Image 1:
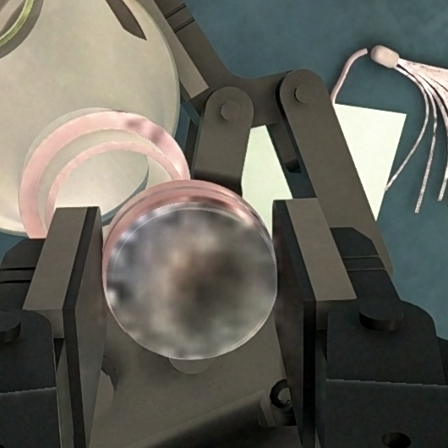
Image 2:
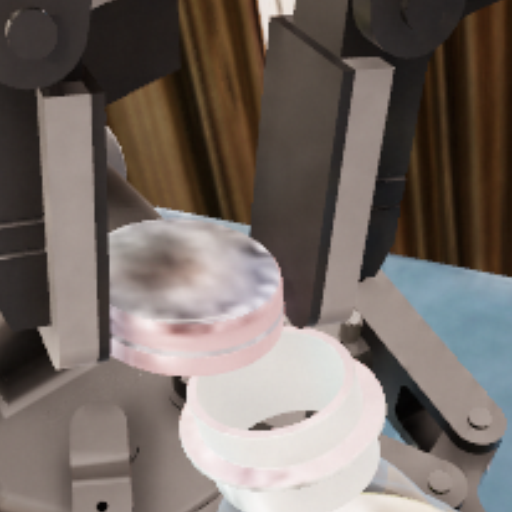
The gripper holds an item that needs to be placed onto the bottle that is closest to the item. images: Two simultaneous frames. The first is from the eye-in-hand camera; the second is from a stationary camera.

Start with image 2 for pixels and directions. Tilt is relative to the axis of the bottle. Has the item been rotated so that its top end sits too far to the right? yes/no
yes
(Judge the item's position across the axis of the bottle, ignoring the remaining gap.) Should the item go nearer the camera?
Yes
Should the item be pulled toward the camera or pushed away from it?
pulled
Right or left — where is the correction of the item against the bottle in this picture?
Right
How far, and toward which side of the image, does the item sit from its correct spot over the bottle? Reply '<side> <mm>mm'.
left 9.8mm
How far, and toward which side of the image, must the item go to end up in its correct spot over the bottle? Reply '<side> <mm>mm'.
right 9.8mm
